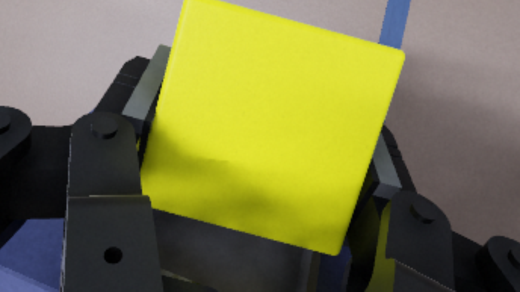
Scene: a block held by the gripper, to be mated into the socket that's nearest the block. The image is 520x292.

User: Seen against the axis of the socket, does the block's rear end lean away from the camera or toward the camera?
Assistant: away
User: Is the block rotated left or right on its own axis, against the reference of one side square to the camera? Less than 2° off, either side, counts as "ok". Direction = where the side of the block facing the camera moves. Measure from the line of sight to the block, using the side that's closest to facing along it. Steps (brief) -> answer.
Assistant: Across its leading end, its midline runs from (150, 165) to (316, 209)
Square to the camera, that would run from (153, 161) to (317, 214)
So it's rolled about 8° right
Answer: right
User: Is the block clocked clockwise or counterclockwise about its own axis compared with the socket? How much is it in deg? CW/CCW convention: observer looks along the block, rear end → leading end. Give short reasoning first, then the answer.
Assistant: Across its leading end, its midline runs from (150, 165) to (316, 209)
Matched to the socket, that would run from (156, 159) to (318, 218)
So it's rolled about 14° counterclockwise
Answer: 14° counterclockwise
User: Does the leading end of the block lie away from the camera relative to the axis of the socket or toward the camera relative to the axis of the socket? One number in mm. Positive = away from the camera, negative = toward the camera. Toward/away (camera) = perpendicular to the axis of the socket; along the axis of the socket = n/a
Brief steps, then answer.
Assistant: Leading end at (233, 187), socket at (227, 206)
Gap along the axis ≈ 13.2 mm
Pushed straight in, it lands at (227, 220)
Its miss has a component of 13.6 px toward the camera
Scale that way ≈ 2.5 px/mm
Offset = 13.6 / 2.5 = 5.4 mm
Answer: -5.4
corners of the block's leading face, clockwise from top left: (163, 139), (300, 176), (339, 259), (131, 205)
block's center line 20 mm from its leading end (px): (252, 121)
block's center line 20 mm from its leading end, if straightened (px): (244, 131)
